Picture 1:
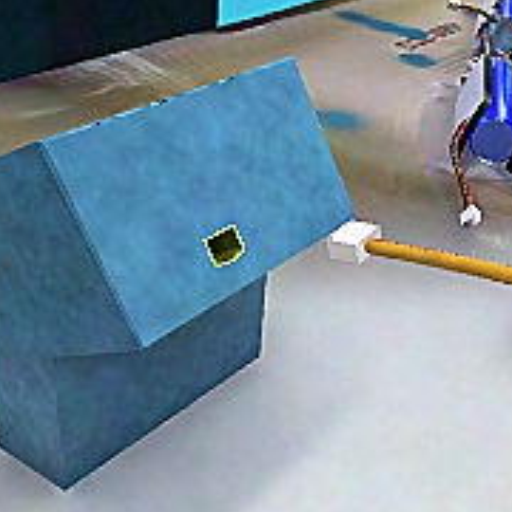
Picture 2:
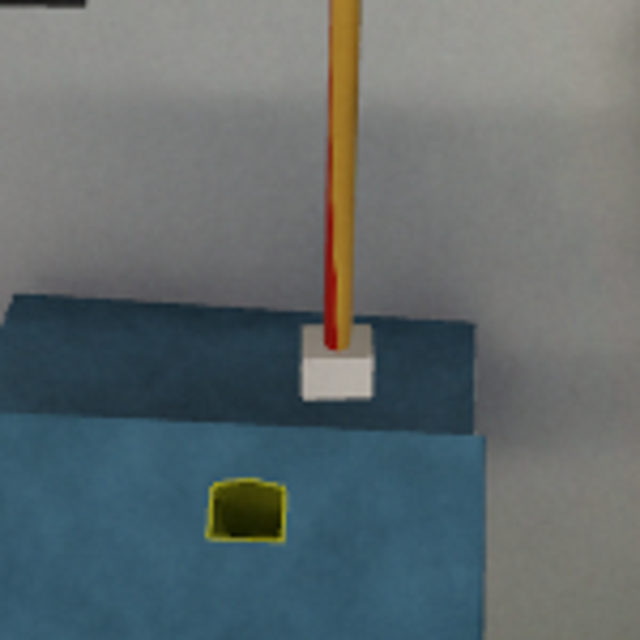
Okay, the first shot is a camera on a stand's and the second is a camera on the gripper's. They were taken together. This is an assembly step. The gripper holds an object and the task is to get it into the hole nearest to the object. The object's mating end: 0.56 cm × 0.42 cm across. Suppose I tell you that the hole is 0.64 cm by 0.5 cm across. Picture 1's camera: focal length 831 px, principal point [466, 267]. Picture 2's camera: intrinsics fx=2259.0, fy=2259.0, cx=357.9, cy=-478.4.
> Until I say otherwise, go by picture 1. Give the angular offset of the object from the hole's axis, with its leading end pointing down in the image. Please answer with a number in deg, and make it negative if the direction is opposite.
-12

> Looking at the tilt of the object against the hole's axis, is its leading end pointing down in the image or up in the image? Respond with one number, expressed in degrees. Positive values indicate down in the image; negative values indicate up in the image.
-12

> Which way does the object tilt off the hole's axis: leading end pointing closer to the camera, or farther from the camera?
Closer

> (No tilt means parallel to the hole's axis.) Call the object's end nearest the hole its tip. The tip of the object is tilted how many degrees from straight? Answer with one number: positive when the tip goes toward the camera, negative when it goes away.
+3°

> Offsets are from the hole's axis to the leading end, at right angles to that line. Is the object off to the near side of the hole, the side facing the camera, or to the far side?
near

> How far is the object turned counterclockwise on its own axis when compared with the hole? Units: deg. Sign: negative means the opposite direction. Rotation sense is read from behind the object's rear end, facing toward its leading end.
5
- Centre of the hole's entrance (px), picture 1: [225, 246]
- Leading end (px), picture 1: [340, 240]
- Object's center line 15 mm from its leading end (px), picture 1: [429, 249]
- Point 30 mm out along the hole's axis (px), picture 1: [352, 222]
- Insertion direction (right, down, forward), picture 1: [-0.80, 0.11, 0.59]
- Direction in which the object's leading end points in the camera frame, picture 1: [-0.85, -0.09, 0.52]
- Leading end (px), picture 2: [336, 380]
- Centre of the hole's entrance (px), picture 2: [247, 509]
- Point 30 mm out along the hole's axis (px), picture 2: [236, 395]
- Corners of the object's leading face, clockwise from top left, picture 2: [301, 361], [369, 360], [371, 399], [301, 401]
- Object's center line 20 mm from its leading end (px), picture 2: [340, 230]
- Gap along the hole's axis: 34.4 mm
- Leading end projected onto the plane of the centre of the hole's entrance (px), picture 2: [335, 512]
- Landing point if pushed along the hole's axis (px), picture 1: [189, 267]

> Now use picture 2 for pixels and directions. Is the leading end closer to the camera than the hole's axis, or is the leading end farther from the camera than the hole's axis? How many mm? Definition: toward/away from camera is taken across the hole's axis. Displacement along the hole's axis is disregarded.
0.8 mm closer
